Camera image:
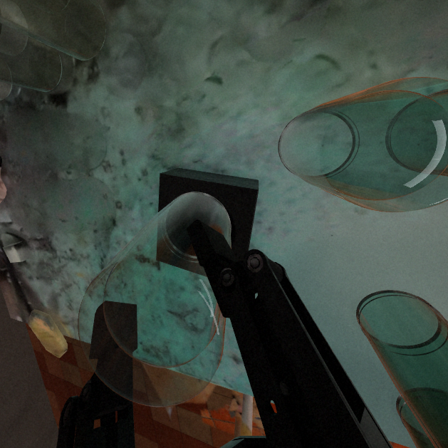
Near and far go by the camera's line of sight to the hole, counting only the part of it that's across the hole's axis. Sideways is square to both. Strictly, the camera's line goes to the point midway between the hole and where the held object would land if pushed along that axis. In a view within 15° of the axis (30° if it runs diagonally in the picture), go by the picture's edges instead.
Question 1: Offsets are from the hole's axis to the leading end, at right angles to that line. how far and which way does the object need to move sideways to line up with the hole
5.5 mm right

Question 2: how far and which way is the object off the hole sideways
5.5 mm left

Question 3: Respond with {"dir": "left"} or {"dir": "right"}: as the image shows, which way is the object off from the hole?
{"dir": "left"}

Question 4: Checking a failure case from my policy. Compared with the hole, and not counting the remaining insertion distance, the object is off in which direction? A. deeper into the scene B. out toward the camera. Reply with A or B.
B

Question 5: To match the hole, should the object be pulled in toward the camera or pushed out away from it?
Pushed out

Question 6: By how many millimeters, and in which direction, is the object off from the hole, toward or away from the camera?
4.3 mm toward the camera

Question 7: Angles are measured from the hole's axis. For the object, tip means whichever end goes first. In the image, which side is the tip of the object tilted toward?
Left

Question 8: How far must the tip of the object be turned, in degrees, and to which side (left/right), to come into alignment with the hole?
4.8 degrees, right

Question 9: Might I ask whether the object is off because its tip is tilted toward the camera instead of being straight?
No

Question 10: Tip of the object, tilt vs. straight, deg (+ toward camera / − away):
-11.7°

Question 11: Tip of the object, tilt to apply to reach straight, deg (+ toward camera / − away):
11.7°
